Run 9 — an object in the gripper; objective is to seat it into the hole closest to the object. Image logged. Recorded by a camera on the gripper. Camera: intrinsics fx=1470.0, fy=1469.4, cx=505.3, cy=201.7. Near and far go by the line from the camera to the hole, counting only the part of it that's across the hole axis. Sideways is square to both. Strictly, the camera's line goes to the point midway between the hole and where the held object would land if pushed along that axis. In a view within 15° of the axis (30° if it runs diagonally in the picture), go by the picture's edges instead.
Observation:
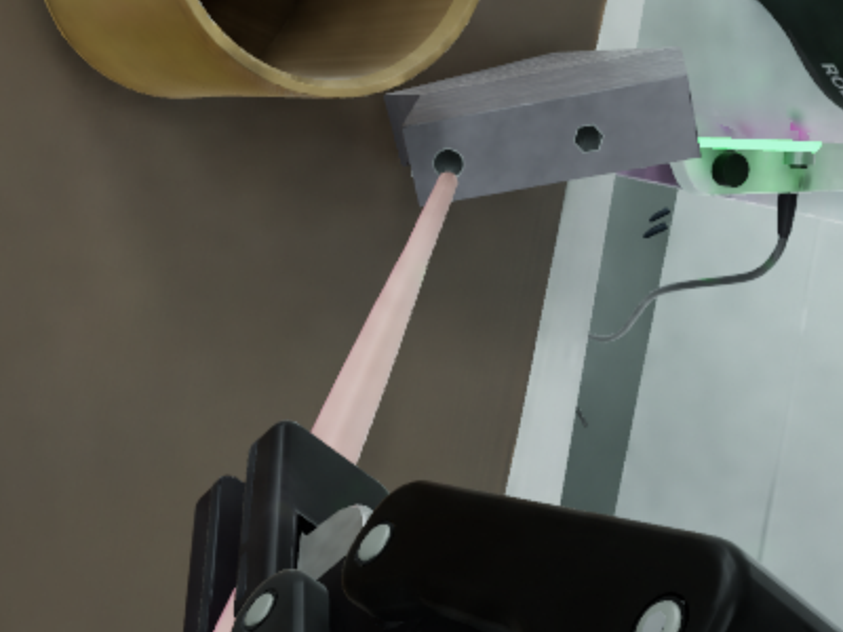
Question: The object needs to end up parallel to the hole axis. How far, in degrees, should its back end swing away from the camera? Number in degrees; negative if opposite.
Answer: 1
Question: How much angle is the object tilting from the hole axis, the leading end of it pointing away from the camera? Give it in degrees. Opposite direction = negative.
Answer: 1
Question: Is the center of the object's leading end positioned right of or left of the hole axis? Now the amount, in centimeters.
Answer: 0.2 cm right
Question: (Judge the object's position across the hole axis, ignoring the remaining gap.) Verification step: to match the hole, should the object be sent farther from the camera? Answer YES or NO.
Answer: YES
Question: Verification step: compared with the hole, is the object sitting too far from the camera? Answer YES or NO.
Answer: NO
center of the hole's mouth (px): (448, 163)
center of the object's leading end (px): (448, 180)
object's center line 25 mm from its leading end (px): (437, 206)
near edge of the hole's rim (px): (453, 150)
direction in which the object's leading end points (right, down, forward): [0.07, -0.27, 0.96]
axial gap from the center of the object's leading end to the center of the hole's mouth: 4.2 cm
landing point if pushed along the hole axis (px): (464, 141)
